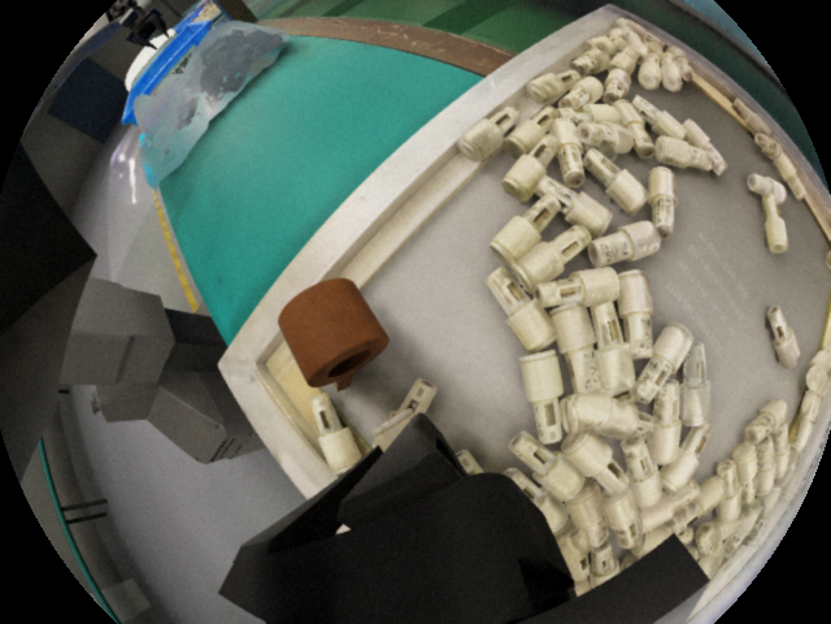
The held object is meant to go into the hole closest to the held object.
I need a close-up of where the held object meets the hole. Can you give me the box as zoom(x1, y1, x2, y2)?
zoom(300, 340, 440, 480)
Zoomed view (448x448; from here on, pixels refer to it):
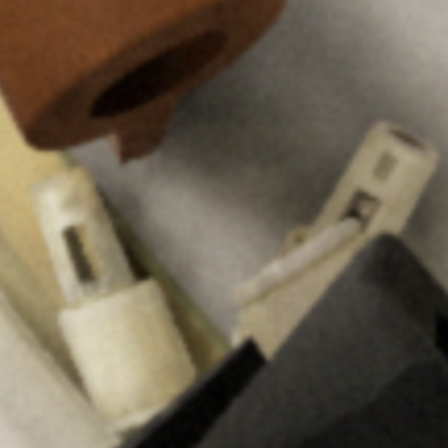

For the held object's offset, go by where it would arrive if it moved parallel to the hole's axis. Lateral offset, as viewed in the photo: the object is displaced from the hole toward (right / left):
Right

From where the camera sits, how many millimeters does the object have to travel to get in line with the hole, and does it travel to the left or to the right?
2.3 mm, to the left

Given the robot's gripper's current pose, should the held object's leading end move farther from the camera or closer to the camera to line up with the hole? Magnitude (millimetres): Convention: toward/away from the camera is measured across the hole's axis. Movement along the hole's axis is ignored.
Can't tell exactly from this view: probably between 2.0 mm closer and 9.0 mm farther. A closer look or another angle would help.

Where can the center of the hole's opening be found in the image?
(159, 75)

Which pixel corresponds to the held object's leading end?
(289, 253)

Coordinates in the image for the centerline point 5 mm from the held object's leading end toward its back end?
(311, 286)

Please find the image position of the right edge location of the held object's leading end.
(352, 213)

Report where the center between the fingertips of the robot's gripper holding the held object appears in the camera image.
(351, 316)

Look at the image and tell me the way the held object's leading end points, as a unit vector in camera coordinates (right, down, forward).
[-0.55, -0.79, 0.26]

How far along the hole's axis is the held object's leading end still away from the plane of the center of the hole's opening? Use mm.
29.2 mm

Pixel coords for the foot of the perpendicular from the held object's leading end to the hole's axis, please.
(274, 262)
